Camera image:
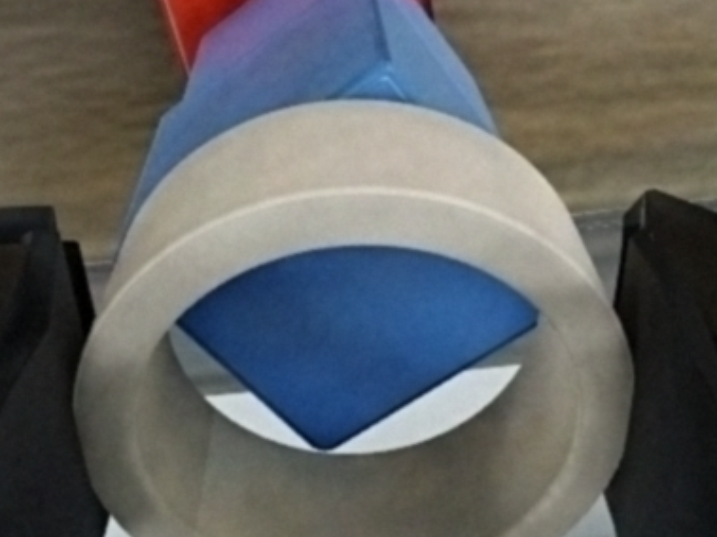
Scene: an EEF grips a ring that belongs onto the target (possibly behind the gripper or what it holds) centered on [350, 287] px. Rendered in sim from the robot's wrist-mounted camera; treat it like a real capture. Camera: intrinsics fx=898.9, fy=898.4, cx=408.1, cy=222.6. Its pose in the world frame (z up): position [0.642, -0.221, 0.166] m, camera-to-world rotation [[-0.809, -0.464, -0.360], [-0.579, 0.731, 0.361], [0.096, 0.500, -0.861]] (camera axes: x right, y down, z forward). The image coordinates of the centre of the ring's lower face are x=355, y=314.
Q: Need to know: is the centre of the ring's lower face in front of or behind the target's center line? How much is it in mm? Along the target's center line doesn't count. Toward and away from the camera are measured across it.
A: behind, 2.2 mm
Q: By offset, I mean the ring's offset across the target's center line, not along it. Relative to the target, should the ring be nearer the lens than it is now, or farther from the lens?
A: Nearer
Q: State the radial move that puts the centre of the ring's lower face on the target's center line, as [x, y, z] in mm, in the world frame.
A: [1.6, -1.6, 0.0]
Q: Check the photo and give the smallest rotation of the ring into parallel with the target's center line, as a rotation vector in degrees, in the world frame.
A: [1, -1, 0]
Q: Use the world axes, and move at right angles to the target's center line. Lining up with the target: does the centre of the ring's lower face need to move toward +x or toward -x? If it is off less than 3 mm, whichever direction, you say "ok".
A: ok
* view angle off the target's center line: 34°
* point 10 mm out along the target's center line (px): x=355, y=360
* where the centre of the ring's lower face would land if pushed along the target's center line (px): x=355, y=308
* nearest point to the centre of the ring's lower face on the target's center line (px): x=350, y=293
